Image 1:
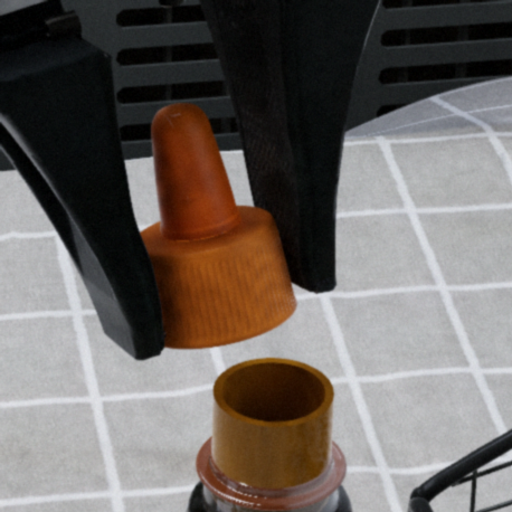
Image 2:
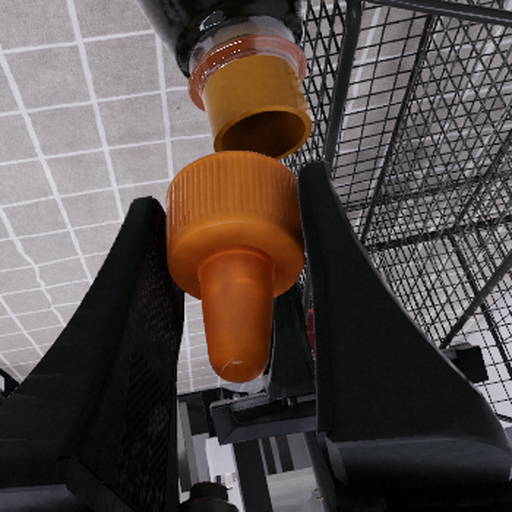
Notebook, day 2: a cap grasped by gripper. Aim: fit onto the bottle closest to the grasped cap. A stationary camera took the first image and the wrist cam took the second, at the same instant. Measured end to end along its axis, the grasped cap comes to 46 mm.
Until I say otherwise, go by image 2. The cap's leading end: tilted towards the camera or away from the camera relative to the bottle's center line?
Away
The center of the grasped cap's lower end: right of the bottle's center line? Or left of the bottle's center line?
Left
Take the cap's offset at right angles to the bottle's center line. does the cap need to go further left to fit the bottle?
no
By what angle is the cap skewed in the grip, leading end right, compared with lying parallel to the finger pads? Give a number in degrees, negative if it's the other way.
-3
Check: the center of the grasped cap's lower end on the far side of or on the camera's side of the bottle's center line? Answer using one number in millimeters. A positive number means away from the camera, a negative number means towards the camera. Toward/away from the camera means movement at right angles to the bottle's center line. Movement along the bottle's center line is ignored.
-4
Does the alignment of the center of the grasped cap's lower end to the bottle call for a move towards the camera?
No
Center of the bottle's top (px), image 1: [273, 391]
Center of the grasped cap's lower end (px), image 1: [221, 319]
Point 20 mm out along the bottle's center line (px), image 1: [276, 310]
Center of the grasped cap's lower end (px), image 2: [233, 201]
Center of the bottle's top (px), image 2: [263, 137]
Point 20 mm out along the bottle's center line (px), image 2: [281, 206]
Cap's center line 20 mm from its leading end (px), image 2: [236, 267]
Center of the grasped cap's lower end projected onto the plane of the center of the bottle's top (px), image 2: [219, 140]
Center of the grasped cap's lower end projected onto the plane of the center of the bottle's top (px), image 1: [219, 390]
